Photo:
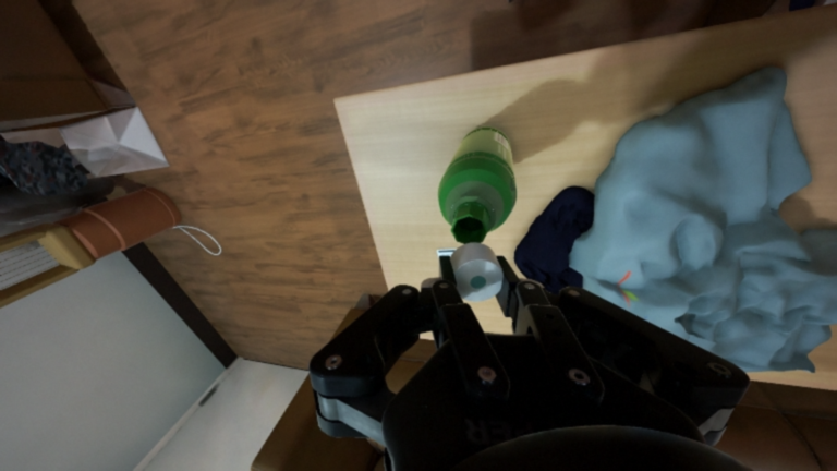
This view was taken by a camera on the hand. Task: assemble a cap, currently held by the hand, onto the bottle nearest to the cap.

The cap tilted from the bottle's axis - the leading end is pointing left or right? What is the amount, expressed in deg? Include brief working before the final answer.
Leading end at [472, 262]
20 mm back along its center line: [477, 281]
If it were straight, that would be at [469, 283]
The difference has a component of 8.2 px right
At about 1.79 px/mm, that's 8.2 / 1.79 = 4.6 mm
Its back end leans asin(4.6 / 20) = 13° that way, so its leading end points left
Answer: Left, 13°
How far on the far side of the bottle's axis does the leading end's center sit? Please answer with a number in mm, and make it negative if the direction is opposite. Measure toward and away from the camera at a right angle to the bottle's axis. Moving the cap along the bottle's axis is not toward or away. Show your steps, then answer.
Leading end at [472, 262], bottle at [469, 230]
Gap along the axis ≈ 15.8 mm
Pushed straight on, it lands at [474, 248]
Its miss has a component of 16.7 px to the far side
Scale that way ≈ 1.24 px/mm
Offset = 16.7 / 1.24 = 13.5 mm
Answer: 13.5
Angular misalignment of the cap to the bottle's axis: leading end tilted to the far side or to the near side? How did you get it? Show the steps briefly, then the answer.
Leading end at [472, 262]
20 mm back along its center line: [477, 281]
If it were straight, that would be at [469, 283]
The difference has a component of 2.5 px to the near side
At about 1.31 px/mm, that's 2.5 / 1.31 = 1.9 mm
Its back end leans asin(1.9 / 20) = 5° that way, so its leading end points to the far side
Answer: Far side
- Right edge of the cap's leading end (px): [495, 263]
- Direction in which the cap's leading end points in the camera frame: [0.02, -0.46, 0.89]
